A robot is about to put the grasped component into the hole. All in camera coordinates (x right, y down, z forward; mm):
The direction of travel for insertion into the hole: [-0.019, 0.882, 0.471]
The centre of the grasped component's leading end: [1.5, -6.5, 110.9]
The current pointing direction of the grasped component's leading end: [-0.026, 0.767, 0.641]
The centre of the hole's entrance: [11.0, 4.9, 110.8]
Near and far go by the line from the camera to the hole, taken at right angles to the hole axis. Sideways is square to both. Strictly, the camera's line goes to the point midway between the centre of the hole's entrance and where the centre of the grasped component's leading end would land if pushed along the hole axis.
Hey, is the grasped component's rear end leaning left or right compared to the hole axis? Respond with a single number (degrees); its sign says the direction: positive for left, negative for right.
-1

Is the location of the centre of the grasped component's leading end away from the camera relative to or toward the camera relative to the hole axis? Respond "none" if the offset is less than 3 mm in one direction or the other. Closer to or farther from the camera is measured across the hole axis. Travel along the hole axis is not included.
away

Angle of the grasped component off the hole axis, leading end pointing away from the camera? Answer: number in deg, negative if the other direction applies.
12

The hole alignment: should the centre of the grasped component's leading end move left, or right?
right
